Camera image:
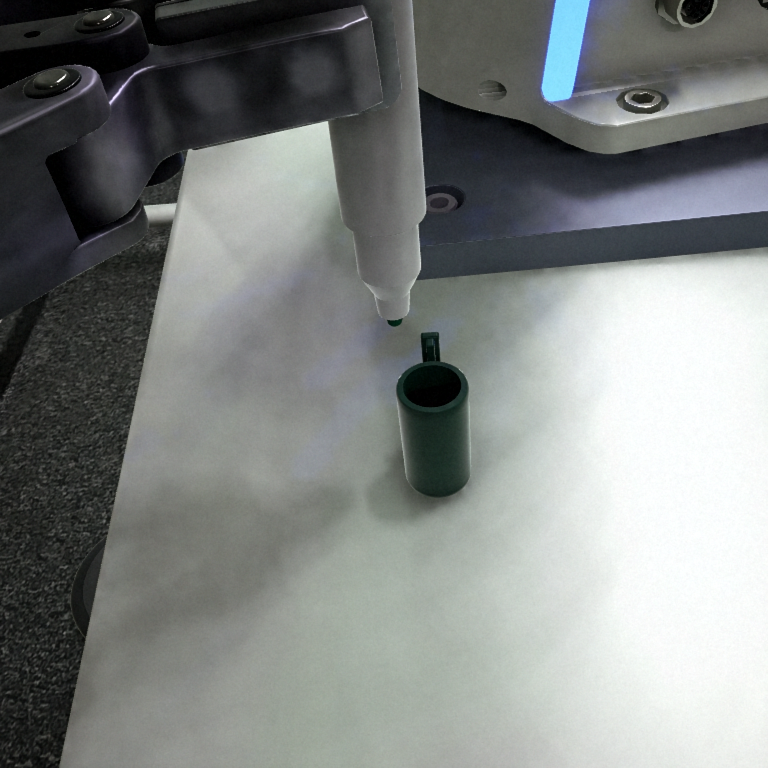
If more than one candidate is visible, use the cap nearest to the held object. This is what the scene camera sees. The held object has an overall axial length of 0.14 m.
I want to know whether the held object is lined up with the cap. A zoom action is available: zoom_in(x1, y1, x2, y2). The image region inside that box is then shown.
zoom_in(250, 210, 520, 480)
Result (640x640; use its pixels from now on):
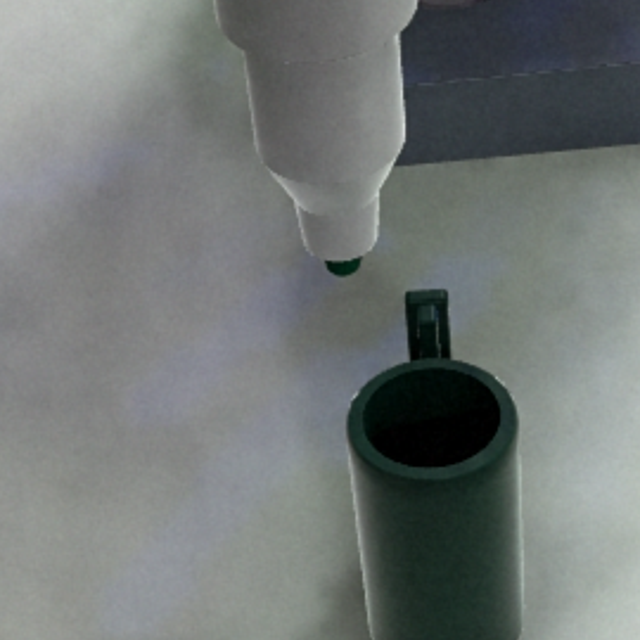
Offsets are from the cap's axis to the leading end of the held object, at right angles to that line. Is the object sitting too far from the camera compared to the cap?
Yes
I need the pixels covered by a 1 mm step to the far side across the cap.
7.1
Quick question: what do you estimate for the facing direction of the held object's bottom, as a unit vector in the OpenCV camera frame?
[0.09, 0.71, 0.69]
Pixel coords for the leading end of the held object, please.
[344, 271]
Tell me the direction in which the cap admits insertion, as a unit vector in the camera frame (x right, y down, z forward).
[0.09, 0.70, 0.70]
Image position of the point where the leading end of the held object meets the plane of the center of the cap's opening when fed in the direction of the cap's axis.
[357, 392]
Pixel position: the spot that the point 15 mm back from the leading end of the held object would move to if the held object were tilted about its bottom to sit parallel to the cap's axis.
[330, 147]
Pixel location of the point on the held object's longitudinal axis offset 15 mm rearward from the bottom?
[331, 146]
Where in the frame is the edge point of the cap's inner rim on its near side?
[436, 467]
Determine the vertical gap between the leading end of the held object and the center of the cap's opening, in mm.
16
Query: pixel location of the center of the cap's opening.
[431, 417]
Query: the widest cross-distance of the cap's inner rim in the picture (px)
139
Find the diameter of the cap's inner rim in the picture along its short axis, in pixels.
98
